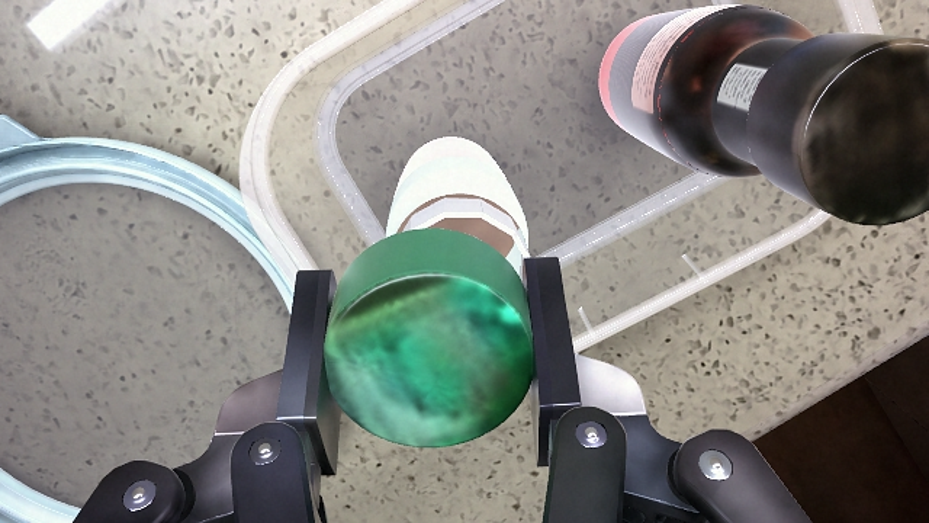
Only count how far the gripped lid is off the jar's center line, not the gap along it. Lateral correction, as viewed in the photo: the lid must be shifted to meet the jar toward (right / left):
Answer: Right
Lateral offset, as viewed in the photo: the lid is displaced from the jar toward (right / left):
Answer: Left
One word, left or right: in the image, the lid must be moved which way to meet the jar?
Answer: right
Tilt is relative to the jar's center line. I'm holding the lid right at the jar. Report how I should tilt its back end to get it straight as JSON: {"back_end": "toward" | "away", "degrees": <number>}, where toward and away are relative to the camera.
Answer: {"back_end": "toward", "degrees": 11}
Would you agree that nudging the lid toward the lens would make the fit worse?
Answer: Yes
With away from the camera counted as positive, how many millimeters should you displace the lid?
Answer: 2.5 mm
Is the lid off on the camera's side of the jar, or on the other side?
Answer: the camera's side
